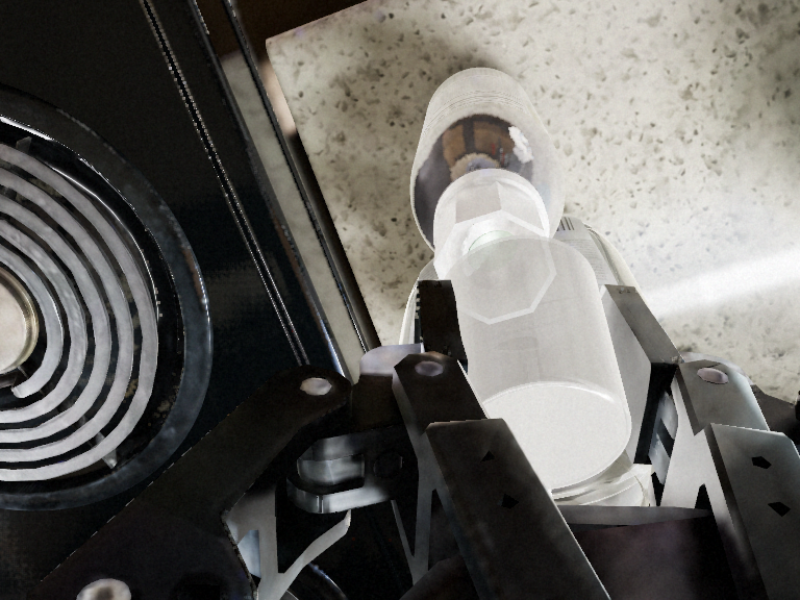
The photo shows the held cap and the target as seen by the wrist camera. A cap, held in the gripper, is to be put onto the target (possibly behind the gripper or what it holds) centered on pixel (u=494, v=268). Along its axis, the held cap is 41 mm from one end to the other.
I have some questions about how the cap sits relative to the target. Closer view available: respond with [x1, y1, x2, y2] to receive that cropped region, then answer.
[350, 110, 740, 500]
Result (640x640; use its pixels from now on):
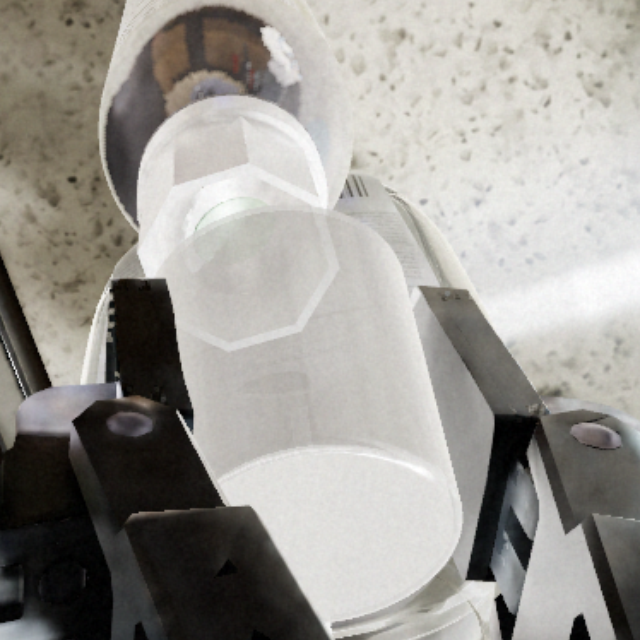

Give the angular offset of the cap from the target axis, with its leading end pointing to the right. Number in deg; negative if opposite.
-1

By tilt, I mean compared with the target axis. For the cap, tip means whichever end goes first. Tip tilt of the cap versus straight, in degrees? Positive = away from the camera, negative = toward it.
-19°

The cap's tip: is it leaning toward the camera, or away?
toward

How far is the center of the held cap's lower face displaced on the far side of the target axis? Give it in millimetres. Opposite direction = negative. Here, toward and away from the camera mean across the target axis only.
2.1

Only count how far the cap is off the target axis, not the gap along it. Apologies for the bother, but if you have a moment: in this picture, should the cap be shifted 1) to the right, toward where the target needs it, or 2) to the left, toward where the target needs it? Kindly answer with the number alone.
2

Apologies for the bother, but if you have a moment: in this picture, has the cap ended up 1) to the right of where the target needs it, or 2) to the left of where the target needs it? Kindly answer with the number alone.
1
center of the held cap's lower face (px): [274, 308]
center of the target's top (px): [238, 259]
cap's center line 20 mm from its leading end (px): [293, 412]
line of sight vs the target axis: 20 degrees
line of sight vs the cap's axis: 42 degrees
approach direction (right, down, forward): [0.07, -0.38, 0.92]
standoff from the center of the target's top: 15.6 mm
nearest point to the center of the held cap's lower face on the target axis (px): [242, 298]
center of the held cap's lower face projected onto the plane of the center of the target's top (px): [267, 268]
